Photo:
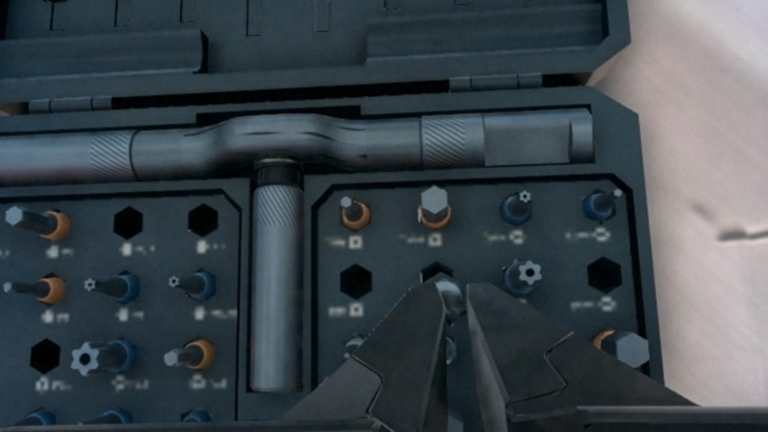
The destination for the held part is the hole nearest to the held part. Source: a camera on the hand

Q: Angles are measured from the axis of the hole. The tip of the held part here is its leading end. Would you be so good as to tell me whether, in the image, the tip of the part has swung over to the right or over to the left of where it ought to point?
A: It has swung 3° over to the left.
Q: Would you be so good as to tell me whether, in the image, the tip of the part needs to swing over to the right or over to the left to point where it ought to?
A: It needs to swing 3° over to the right.
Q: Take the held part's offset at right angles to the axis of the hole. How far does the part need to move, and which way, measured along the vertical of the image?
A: 3 mm toward the top
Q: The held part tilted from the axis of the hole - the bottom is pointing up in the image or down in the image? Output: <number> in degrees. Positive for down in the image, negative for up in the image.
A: -12
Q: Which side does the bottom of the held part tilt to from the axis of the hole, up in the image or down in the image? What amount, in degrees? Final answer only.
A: up, 12 degrees
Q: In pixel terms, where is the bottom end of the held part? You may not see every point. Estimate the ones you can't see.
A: x=441, y=290
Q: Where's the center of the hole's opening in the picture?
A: x=437, y=279
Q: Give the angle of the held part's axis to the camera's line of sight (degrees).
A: 10 degrees
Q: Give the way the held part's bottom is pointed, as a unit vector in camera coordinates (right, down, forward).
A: [0.02, -0.04, 1.00]
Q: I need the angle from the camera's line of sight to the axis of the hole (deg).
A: 4 degrees
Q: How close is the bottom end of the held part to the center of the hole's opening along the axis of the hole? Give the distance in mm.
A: Can't tell exactly when looking along the axis: probably 1 to 16 mm. A side view would help.
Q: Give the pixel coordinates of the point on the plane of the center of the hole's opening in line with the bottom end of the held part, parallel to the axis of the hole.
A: x=441, y=293
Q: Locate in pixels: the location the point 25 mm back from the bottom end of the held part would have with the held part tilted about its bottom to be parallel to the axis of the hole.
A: x=442, y=281
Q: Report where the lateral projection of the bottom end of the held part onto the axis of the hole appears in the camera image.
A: x=437, y=274
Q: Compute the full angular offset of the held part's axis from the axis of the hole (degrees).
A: 12 degrees
